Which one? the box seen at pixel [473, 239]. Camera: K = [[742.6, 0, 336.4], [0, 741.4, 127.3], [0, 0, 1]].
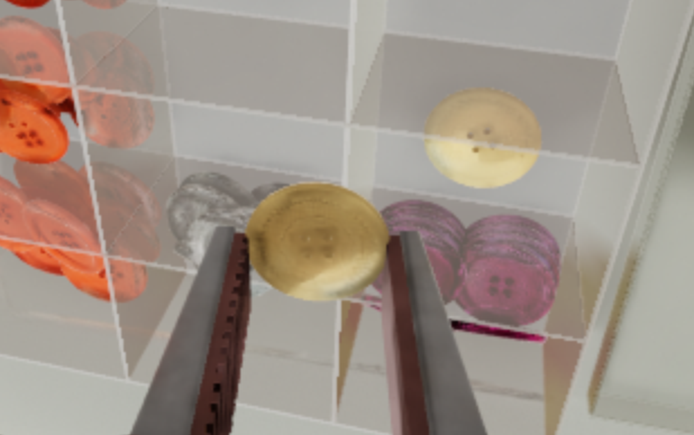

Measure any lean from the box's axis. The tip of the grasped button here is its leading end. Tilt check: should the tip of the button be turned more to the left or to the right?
right
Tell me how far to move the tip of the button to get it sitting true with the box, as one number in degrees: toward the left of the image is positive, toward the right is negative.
-9°
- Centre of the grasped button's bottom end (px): (317, 238)
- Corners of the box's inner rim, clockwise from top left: (349, 127), (638, 168), (584, 340), (341, 296)
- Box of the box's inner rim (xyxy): [341, 127, 638, 340]
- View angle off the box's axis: 40°
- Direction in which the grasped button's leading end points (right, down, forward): [0.05, -0.49, 0.87]
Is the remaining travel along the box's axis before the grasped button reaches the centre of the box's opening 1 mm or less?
No
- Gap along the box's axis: 8 mm
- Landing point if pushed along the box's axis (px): (325, 216)
